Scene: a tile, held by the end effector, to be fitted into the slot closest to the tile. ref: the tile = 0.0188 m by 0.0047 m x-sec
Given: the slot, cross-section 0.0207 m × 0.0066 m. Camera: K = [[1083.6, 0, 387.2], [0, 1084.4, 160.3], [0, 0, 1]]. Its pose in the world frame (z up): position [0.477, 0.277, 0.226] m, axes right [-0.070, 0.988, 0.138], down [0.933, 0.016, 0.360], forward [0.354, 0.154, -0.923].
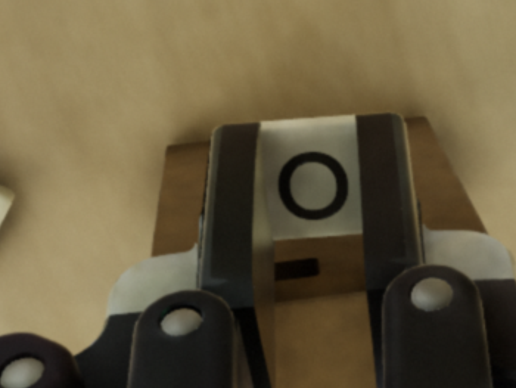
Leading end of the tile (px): [318, 232]
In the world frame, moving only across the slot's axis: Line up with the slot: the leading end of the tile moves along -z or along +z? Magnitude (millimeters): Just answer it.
2 mm -z
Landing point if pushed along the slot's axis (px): [322, 271]
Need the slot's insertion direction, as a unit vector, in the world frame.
[0.99, 0.14, 0.00]
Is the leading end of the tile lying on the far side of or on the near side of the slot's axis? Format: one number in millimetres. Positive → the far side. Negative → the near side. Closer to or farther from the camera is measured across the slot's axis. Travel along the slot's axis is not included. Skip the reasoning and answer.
-2
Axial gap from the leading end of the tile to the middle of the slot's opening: 7 mm
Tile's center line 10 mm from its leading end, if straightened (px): [312, 175]
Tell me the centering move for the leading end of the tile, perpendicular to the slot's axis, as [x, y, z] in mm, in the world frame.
[1.5, -10.5, -2.1]
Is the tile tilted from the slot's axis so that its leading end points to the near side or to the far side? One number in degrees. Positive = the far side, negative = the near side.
-1
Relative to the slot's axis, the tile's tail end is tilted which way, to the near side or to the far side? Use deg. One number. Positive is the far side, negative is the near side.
1
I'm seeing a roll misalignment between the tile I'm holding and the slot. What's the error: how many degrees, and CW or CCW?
6° CW
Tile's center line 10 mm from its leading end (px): [312, 174]
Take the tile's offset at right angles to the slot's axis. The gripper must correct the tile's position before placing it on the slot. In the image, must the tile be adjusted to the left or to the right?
To the left
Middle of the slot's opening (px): [256, 274]
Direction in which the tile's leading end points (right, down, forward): [0.07, 0.93, 0.36]
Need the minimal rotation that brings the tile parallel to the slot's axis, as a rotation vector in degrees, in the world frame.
[0, 1, 0]
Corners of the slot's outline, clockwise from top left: [193, 272], [317, 257], [321, 275], [192, 291]
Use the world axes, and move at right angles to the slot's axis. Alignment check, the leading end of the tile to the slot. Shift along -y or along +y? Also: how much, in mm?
11 mm -y
